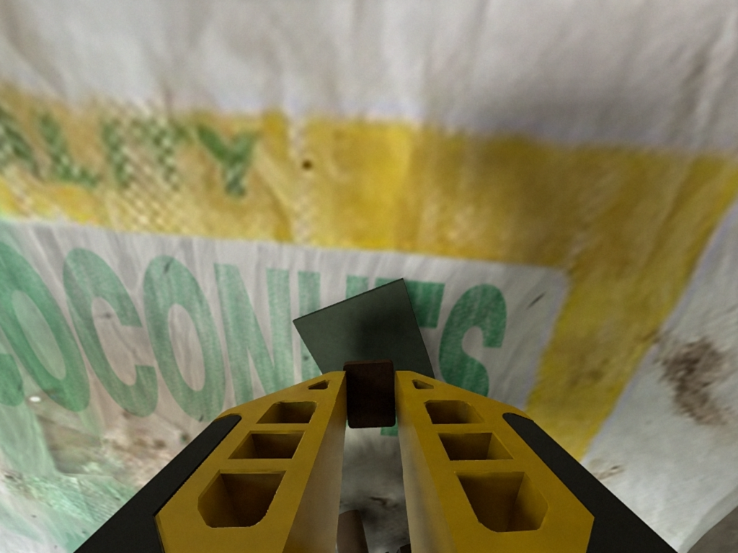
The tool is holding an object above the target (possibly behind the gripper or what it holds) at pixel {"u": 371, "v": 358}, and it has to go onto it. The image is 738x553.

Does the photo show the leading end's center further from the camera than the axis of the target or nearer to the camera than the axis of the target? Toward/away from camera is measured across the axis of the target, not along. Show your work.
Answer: Leading end at (370, 392), target at (371, 358)
Gap along the axis ≈ 24.1 mm
Pushed straight on, it lands at (371, 347)
Its miss has a component of 11.4 px nearer to the camera
Scale that way ≈ 1.96 px/mm
Offset = 11.4 / 1.96 = 5.8 mm
Answer: nearer
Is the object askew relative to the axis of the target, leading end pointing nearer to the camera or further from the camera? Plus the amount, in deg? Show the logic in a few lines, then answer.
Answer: If it were straight, the object would be seen about 46° from end-on
It's seen about 35° from end-on
Its back end leans 46 - 35 = 11° nearer to the camera, so its leading end points further from the camera
Answer: 11° further
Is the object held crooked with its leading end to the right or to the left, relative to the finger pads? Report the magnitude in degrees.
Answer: Hard to tell from this view: somewhere between 9° left and 29° right. I'd look again from closer, or from another side.
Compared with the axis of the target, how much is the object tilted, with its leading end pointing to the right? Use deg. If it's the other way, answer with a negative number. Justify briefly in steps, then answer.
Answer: Leading end at (370, 392)
10 mm back along its center line: (370, 413)
If it were straight, that would be at (369, 418)
The difference has a component of 0.6 px to the right
At about 3.37 px/mm, that's 0.6 / 3.37 = 0.2 mm
Its back end leans asin(0.2 / 10) = 1° that way, so its leading end points to the left
Answer: -1
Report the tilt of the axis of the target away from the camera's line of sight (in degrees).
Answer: 40
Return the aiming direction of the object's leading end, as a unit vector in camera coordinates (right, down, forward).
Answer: [0.00, -0.22, 0.97]
